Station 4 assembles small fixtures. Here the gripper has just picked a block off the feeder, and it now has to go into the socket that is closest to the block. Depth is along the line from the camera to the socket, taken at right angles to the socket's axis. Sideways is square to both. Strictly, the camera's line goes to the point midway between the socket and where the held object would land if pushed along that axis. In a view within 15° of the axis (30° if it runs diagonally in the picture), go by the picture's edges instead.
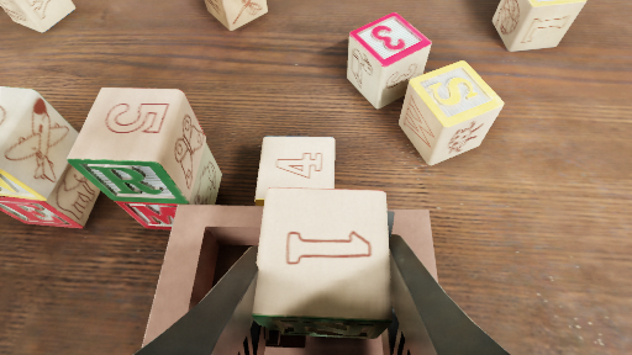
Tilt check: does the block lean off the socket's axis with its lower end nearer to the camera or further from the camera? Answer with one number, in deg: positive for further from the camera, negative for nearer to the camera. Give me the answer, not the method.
0.3
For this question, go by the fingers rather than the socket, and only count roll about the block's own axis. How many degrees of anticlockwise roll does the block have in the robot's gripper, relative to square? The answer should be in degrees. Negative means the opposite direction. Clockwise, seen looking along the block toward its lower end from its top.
-3.4
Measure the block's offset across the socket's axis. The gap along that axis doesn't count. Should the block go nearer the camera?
No
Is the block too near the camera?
Yes
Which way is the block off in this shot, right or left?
It's off to the right.
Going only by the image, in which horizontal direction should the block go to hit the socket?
Leftward
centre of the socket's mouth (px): (250, 281)
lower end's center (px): (324, 281)
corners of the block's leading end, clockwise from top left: (279, 231), (373, 234), (376, 339), (268, 334)
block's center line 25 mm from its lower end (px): (323, 253)
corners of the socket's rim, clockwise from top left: (205, 226), (310, 228), (305, 348), (181, 343)
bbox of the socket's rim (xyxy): [181, 226, 310, 348]
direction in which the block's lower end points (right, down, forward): [0.03, 0.50, 0.87]
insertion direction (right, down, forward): [0.04, 0.50, 0.86]
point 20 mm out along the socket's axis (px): (236, 262)
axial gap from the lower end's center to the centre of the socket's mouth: 4.3 mm
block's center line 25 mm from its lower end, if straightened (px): (322, 253)
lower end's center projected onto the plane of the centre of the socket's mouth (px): (324, 284)
